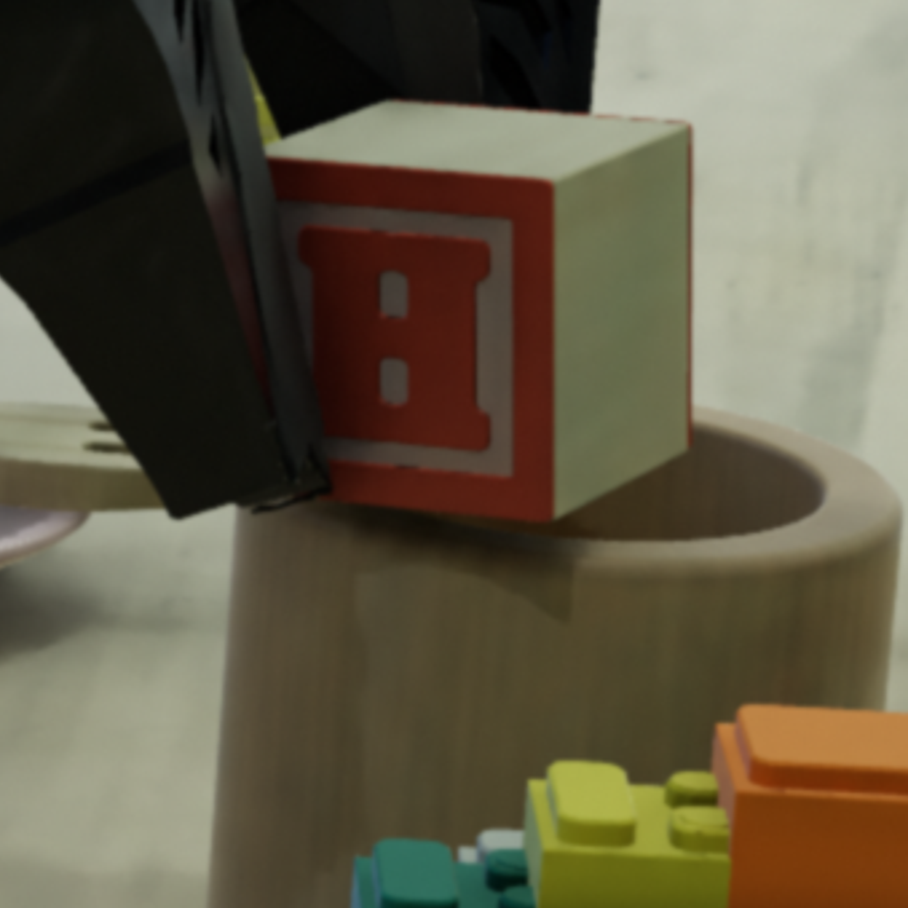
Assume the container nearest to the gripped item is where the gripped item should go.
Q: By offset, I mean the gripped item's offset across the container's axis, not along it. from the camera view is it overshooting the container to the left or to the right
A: to the left
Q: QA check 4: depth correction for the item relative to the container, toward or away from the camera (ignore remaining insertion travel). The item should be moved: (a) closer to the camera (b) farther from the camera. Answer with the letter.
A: b
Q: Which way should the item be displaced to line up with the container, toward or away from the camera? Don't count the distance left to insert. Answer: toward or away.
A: away
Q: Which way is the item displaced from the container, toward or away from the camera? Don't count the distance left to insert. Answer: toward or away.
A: toward
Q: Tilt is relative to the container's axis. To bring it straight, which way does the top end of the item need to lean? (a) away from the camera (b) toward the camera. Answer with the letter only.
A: b
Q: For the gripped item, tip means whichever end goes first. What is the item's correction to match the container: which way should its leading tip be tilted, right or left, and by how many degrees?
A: Left, 5 degrees
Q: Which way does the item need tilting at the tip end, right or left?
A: Left
